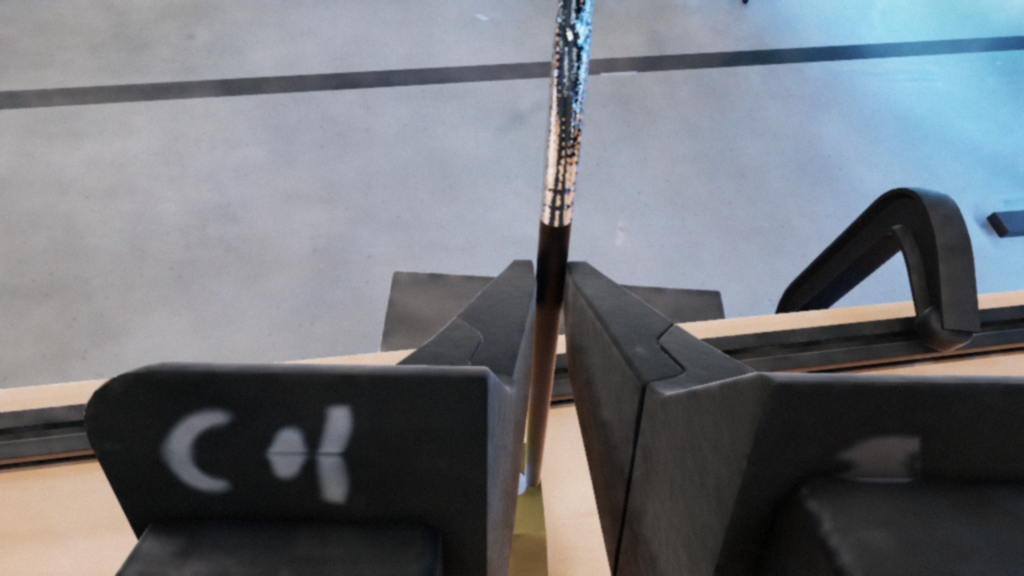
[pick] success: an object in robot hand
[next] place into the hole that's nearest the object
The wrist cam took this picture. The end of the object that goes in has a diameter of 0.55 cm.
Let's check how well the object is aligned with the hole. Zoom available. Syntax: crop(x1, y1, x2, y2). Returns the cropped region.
crop(460, 410, 580, 530)
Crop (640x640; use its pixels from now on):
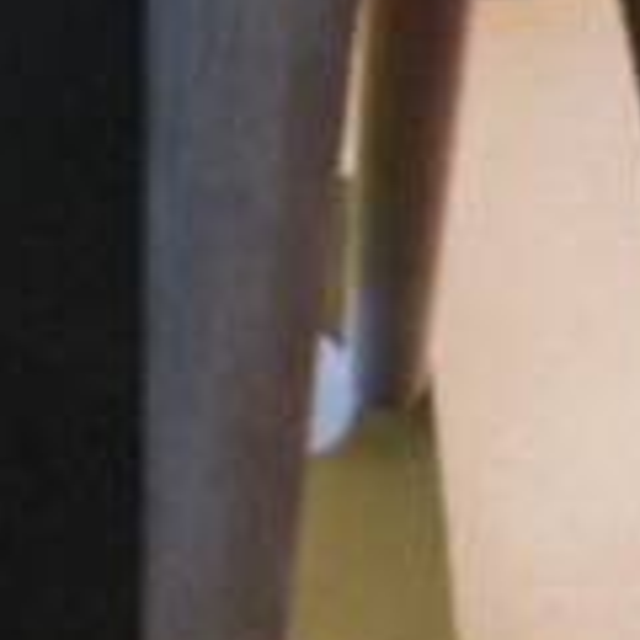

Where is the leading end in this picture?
(384, 383)

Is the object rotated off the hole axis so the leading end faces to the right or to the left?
Left

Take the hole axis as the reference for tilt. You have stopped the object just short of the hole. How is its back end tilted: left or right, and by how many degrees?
Right, 4°

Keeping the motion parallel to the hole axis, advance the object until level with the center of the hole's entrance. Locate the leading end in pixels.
(385, 403)

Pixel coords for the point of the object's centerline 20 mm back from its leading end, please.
(399, 213)

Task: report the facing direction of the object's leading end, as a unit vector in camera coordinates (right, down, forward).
[-0.02, 0.72, 0.70]

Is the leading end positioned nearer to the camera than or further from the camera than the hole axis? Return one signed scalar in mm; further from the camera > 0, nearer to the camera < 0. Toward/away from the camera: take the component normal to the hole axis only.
-1.4

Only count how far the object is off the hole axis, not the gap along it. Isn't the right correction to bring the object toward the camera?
No

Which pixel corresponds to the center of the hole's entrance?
(280, 391)

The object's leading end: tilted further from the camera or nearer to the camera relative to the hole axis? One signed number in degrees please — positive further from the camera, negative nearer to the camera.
2

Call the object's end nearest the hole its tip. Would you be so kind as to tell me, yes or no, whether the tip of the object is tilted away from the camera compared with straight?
Yes

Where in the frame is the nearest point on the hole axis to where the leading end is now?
(278, 371)

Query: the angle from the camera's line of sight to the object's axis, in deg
26°

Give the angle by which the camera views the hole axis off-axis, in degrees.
27°
